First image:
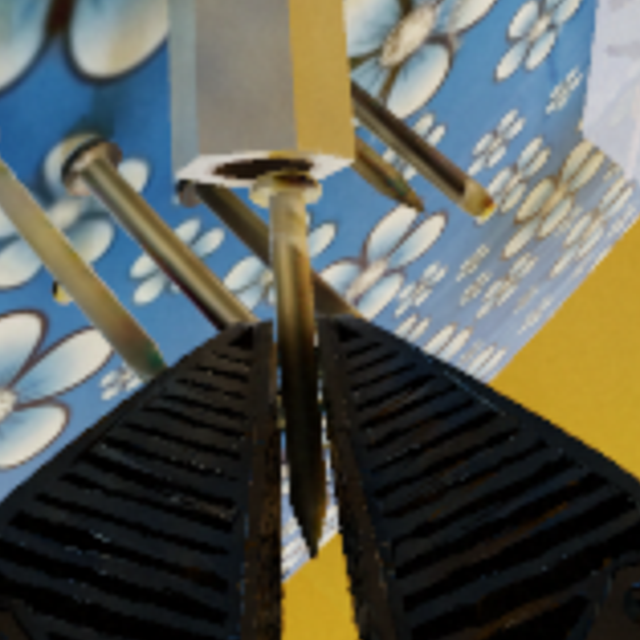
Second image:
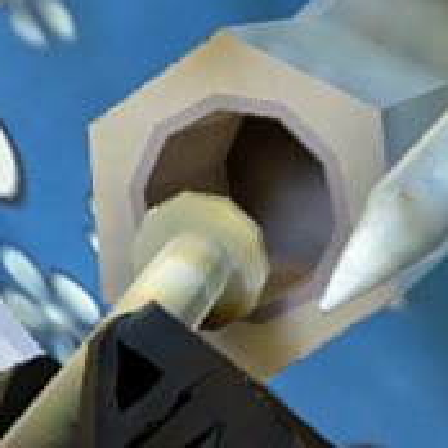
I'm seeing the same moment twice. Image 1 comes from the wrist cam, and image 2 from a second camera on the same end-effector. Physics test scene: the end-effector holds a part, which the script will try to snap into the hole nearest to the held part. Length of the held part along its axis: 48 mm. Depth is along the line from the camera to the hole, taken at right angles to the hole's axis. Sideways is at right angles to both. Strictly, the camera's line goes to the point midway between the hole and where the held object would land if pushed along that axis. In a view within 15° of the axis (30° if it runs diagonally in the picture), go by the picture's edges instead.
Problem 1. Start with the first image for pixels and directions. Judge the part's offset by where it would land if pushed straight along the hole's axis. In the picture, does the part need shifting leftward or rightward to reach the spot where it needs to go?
It needs shifting leftward.

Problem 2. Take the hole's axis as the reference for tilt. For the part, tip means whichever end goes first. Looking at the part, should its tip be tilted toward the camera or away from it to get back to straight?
toward

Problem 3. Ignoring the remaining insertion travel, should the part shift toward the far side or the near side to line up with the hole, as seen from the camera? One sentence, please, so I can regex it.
It should shift toward the far side.

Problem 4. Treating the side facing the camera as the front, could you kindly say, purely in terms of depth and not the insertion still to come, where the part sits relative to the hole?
In front of it
